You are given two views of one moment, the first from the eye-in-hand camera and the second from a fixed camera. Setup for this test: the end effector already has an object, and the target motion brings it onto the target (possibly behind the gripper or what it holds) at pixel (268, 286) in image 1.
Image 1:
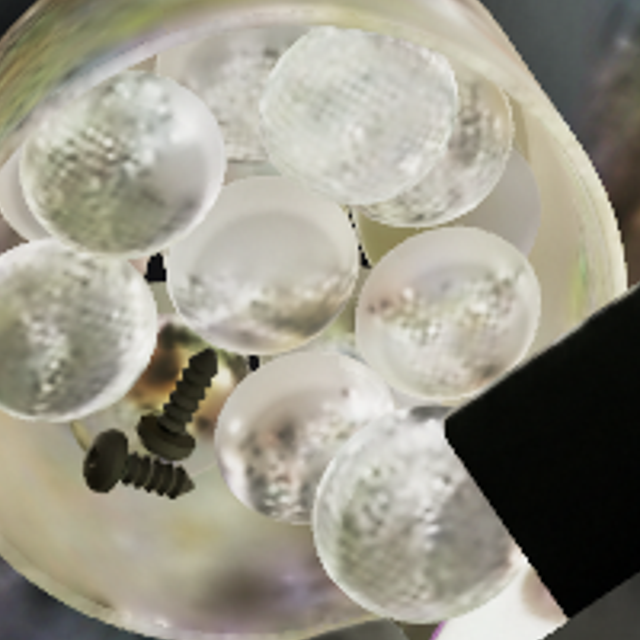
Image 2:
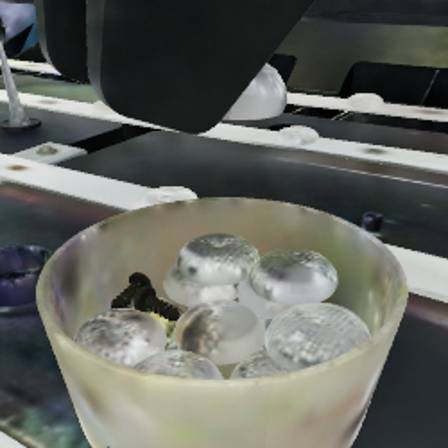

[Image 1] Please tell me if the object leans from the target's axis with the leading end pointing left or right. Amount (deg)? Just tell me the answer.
right, 1°
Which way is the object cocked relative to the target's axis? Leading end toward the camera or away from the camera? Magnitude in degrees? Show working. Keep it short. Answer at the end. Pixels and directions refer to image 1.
If it were straight, the object would be seen about 35° from end-on
It's seen about 30° from end-on
Its back end leans 35 - 30 = 5° toward the camera, so its leading end points away from the camera
=> away, 5°
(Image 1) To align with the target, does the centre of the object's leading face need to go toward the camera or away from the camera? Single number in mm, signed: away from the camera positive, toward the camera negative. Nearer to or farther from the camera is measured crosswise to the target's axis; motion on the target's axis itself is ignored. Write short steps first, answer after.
Image 1: leading end at [426, 506], target at [268, 286]
Image 2: leading end at [213, 102], target at [219, 314]
Let g be the gap along the axis, d the offset away from image 1's camera, and s the offset to the right in image 1
s ≈ 6.9 mm
In image 1 it looks 17.0 mm out along the axis: 0.5 g + 0.87 d - 0.03 s = 17.0
In image 2 it looks 22.6 mm out along the axis: 0.84 g - 0.08 d - 0.54 s = 22.6
Solving: g = 31.5 mm, d = 1.7 mm
=> -1.7
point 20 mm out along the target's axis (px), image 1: [300, 423]
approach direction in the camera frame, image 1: [-0.19, -0.29, 0.94]
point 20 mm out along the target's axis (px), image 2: [219, 189]
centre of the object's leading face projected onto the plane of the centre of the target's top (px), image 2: [216, 340]
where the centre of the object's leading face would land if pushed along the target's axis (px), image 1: [356, 279]
